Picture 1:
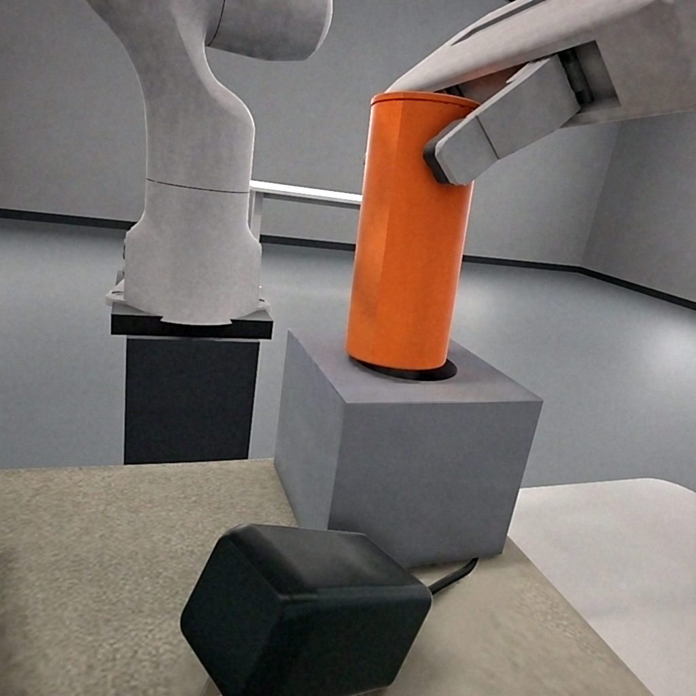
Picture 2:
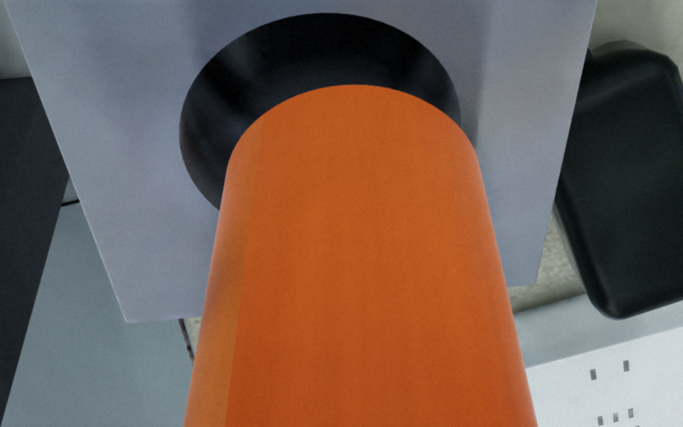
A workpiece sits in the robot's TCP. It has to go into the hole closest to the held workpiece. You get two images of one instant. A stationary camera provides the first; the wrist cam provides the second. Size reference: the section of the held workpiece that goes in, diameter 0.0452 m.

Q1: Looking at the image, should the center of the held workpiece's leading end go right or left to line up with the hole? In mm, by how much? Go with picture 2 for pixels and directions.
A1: Left, 4.1 mm
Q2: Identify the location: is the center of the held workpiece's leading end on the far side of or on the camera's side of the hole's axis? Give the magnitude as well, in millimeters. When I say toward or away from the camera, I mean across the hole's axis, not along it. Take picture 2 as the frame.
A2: Far side, 8.4 mm
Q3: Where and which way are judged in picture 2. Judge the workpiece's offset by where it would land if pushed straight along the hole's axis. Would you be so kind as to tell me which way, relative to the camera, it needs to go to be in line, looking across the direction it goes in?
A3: Toward the camera
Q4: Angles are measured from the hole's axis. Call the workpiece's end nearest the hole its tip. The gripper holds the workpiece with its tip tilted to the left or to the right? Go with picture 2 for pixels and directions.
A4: The tip is tilted to the right.
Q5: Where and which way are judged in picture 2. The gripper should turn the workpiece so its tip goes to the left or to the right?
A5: So the tip goes to the left.
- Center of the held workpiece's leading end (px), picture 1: [394, 355]
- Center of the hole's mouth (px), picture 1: [404, 361]
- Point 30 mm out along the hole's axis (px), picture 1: [416, 298]
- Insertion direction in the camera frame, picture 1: [-0.15, 0.94, 0.31]
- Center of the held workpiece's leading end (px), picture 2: [353, 189]
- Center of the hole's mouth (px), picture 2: [322, 140]
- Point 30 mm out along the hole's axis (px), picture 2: [338, 263]
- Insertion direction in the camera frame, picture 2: [-0.10, -0.67, 0.73]
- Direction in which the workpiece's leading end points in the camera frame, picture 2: [-0.01, -0.68, 0.73]
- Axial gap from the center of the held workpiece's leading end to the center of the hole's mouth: 4.6 mm
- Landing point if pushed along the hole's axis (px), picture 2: [350, 173]
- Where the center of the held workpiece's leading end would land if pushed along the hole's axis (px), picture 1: [392, 364]
